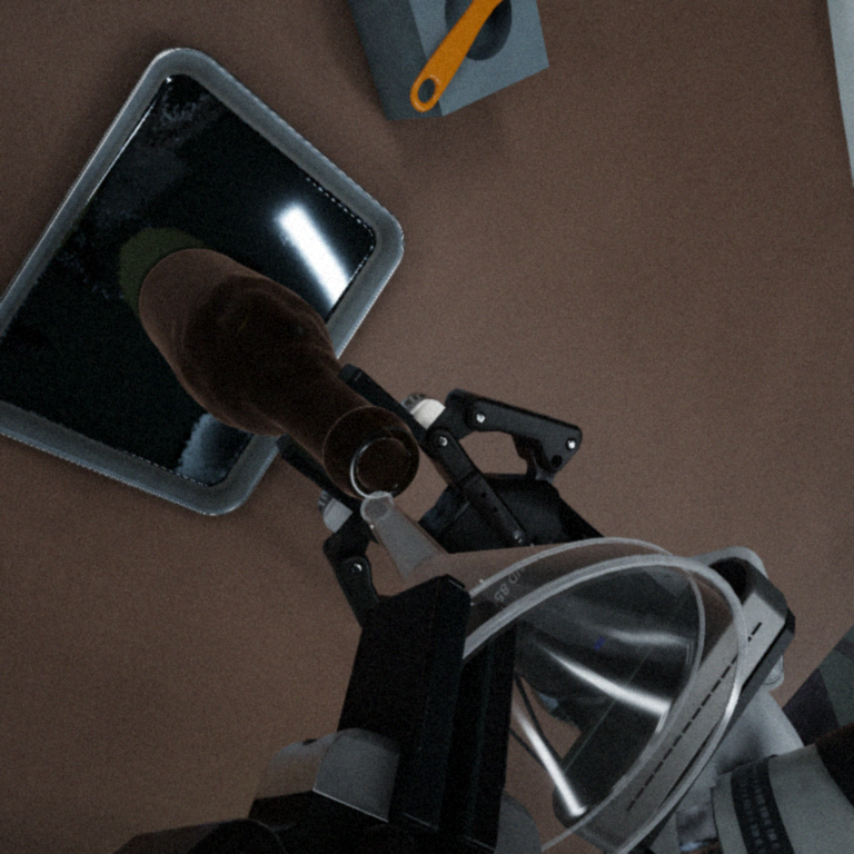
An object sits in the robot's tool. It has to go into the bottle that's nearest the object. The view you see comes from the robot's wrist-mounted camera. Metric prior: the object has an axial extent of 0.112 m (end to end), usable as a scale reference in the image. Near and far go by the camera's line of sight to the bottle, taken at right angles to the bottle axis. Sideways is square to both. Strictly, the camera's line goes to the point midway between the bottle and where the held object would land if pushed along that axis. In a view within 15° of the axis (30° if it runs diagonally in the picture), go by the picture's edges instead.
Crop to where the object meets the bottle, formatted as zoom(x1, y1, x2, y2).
zoom(270, 410, 470, 610)
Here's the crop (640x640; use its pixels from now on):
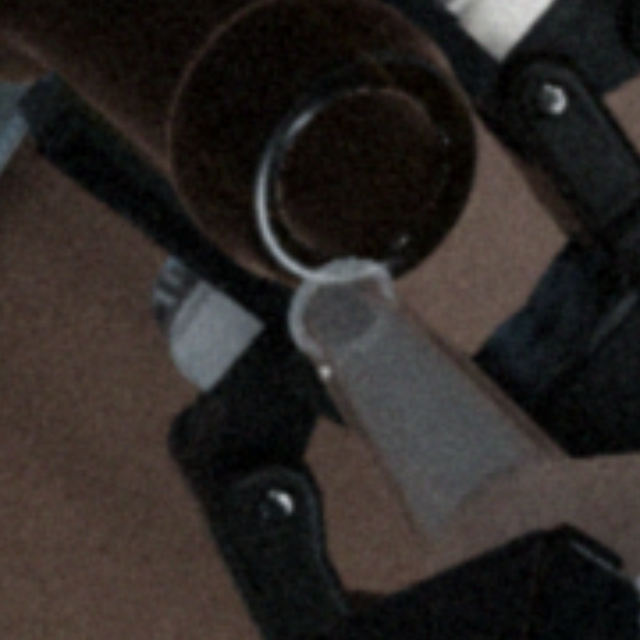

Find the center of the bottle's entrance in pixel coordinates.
[366, 177]

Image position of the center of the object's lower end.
[340, 305]

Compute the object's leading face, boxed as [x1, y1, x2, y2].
[286, 254, 393, 356]

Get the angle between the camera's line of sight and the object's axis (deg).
37°

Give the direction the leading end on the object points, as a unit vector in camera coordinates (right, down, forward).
[-0.43, -0.38, 0.82]

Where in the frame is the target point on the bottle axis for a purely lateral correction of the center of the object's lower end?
[380, 190]

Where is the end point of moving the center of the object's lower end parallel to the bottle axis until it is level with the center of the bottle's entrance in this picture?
[326, 291]

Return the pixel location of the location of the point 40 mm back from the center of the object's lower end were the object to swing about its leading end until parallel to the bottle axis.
[525, 493]

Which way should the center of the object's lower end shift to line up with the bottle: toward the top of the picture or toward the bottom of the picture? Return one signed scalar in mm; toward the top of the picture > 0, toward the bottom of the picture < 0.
11.9

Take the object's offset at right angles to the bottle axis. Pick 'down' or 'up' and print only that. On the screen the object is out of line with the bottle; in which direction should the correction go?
up

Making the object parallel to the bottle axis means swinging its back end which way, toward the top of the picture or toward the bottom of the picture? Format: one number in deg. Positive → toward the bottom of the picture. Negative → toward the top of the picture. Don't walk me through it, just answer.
-4

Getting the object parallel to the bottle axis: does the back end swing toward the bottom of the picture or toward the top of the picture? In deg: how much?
up, 4°
